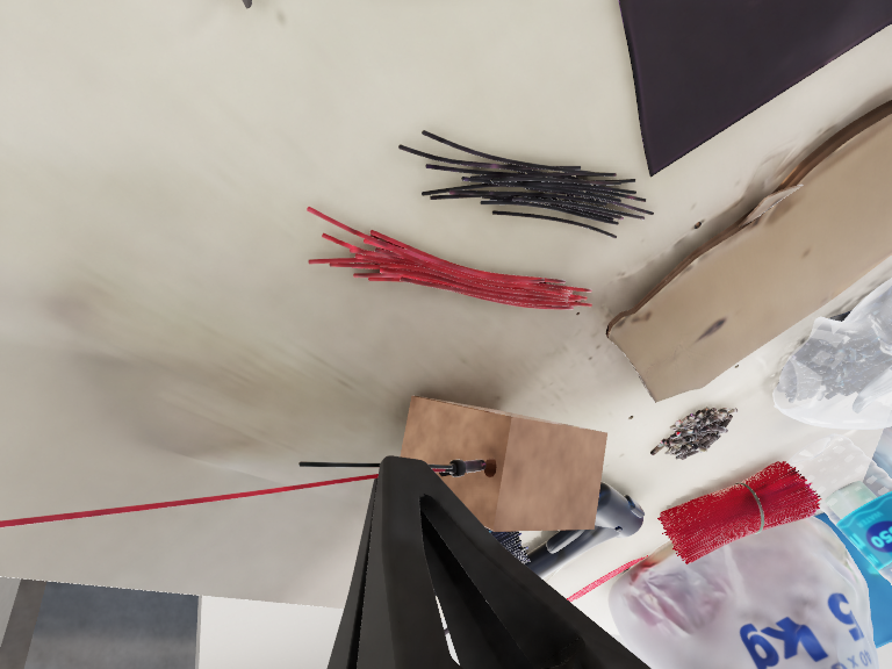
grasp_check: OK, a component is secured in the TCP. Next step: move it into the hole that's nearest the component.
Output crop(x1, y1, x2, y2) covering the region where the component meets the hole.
crop(410, 420, 530, 540)
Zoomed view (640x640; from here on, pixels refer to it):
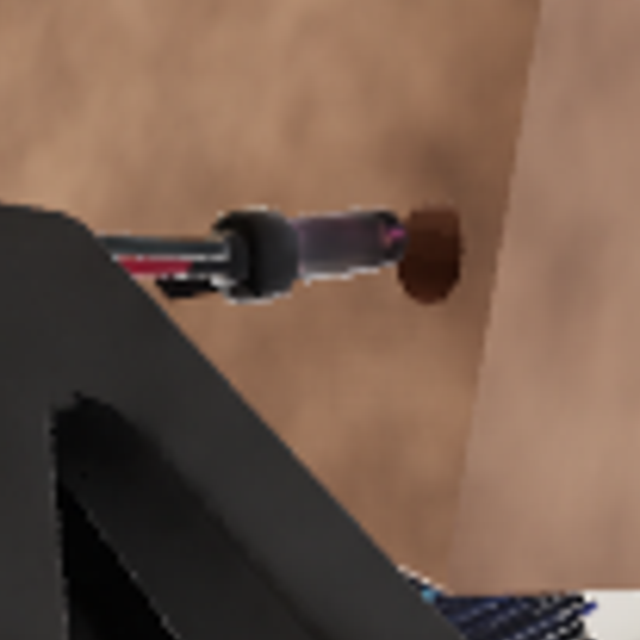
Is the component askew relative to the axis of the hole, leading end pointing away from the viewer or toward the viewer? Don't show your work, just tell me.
away
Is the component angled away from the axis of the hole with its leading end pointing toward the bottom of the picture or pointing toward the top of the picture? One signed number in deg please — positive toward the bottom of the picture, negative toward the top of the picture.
-7
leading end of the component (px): [393, 236]
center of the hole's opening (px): [431, 250]
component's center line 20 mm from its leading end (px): [171, 261]
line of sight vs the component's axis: 42°
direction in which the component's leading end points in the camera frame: [0.72, 0.11, 0.68]
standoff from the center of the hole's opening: 2.8 mm
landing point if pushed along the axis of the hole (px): [425, 239]
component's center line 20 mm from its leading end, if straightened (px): [148, 216]
